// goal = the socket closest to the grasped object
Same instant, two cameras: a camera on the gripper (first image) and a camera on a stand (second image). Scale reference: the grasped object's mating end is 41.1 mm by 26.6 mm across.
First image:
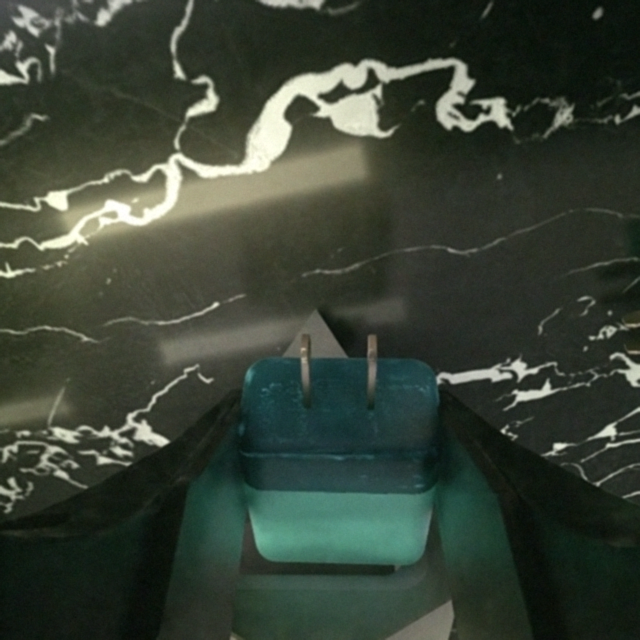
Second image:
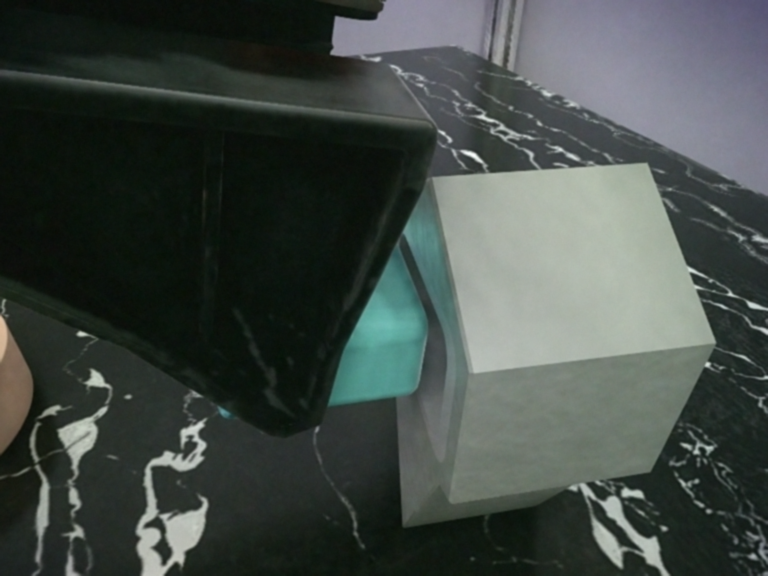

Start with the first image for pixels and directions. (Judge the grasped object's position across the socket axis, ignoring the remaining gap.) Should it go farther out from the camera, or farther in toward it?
Farther out from the camera, 1 mm.

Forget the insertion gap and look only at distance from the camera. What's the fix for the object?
Move it away from the camera.

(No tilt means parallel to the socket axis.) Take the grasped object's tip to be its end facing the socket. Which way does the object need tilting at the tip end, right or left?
Left

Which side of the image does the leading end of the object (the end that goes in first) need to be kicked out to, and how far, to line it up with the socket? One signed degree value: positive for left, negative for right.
2°

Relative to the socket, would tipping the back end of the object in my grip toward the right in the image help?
Yes

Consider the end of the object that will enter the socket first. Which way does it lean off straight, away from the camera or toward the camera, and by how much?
Away from the camera, 3°

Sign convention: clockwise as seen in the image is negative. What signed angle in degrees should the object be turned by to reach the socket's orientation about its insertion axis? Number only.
2

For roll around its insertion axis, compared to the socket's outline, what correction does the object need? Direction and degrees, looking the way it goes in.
Counterclockwise 2°

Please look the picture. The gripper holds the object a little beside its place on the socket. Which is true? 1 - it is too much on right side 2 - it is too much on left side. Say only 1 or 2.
1

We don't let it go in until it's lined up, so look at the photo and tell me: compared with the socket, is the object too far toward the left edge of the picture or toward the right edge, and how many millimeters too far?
Toward the right edge, 7 mm
